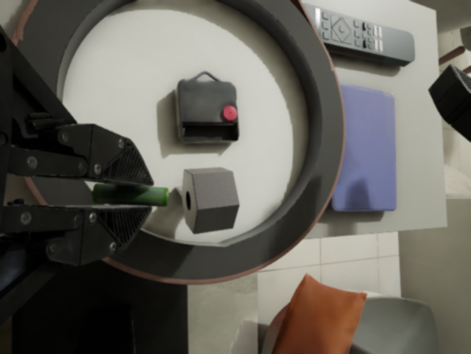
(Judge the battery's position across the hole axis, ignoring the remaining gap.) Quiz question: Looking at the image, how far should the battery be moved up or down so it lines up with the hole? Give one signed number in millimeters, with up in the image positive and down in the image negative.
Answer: -4.0 mm

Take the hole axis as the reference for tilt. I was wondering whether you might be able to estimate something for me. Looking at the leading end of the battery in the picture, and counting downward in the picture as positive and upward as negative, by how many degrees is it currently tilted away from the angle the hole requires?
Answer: +9°

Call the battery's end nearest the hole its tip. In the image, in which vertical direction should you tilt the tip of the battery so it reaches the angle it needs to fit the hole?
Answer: Up

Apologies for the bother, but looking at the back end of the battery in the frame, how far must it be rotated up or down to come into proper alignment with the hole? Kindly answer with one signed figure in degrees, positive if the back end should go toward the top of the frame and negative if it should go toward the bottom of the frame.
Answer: -9°

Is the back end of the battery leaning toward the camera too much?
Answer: No

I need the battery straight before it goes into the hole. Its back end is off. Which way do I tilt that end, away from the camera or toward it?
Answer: Toward the camera.
